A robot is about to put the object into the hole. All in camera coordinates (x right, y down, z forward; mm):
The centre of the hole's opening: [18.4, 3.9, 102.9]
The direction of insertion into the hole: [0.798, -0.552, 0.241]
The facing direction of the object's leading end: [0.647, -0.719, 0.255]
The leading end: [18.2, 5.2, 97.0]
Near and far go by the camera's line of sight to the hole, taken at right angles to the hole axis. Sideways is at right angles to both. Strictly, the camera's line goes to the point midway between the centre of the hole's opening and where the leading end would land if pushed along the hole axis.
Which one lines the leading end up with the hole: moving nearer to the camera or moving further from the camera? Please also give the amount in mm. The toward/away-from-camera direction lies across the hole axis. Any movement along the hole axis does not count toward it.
5 mm further

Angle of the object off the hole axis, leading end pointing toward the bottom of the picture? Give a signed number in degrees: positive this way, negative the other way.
-13

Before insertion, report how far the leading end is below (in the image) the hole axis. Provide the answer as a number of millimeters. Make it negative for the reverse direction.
2
